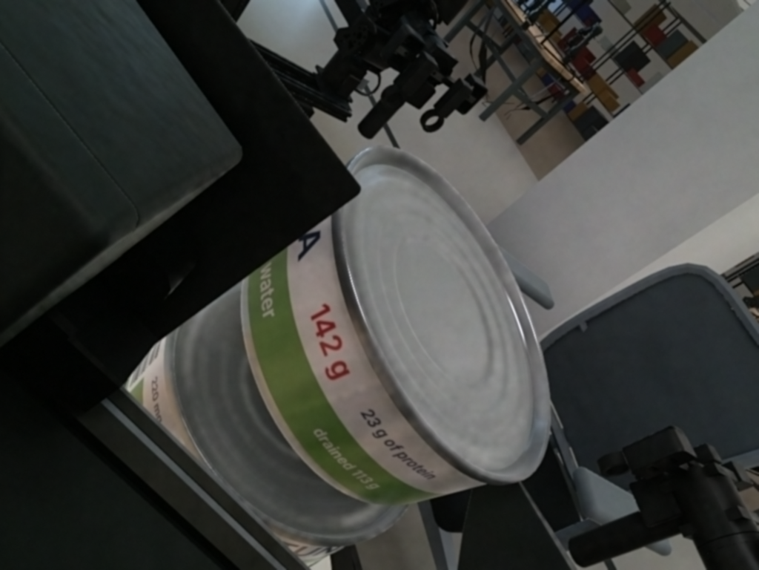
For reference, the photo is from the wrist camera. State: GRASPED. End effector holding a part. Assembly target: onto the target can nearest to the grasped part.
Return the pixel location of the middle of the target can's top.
(314, 384)
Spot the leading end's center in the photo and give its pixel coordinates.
(356, 349)
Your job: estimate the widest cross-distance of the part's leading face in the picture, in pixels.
301
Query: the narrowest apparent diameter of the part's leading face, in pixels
180
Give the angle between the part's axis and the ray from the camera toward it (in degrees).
54
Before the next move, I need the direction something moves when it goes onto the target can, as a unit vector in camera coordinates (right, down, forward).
[-0.65, 0.57, 0.51]
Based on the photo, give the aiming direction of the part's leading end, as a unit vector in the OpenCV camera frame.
[-0.76, 0.40, 0.51]
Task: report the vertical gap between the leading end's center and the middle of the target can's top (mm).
15.8
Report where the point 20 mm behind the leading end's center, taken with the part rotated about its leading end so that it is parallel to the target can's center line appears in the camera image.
(405, 310)
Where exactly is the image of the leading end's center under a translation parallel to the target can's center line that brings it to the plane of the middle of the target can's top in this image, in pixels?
(322, 377)
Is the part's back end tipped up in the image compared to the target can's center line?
No
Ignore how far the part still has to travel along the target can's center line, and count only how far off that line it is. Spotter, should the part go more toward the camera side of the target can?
Yes
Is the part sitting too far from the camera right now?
Yes
